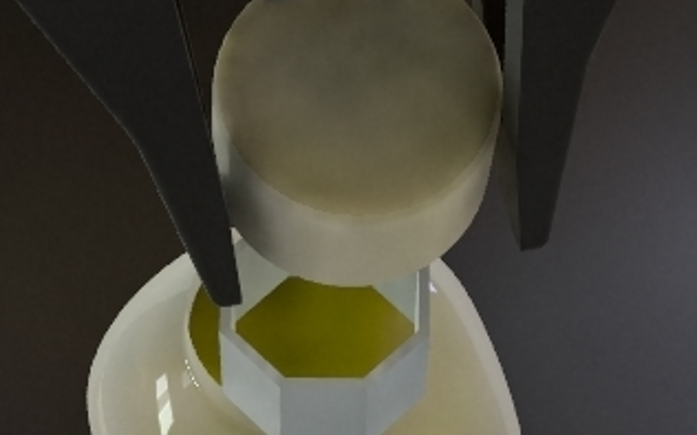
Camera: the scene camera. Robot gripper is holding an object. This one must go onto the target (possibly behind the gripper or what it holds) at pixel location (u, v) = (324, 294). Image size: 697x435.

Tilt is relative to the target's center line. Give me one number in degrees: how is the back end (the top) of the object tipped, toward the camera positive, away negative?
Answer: +7.0°
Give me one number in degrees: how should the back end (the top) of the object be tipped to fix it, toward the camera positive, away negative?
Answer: -7.0°
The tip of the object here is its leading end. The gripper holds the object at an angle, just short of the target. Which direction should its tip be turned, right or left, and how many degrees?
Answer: Right, 1.6 degrees
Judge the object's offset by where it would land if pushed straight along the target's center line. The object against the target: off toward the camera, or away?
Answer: away
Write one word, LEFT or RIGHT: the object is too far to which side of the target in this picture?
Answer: RIGHT
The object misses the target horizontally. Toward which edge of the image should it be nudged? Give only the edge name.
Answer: left
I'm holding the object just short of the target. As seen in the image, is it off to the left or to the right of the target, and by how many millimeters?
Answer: To the right, 3.2 mm
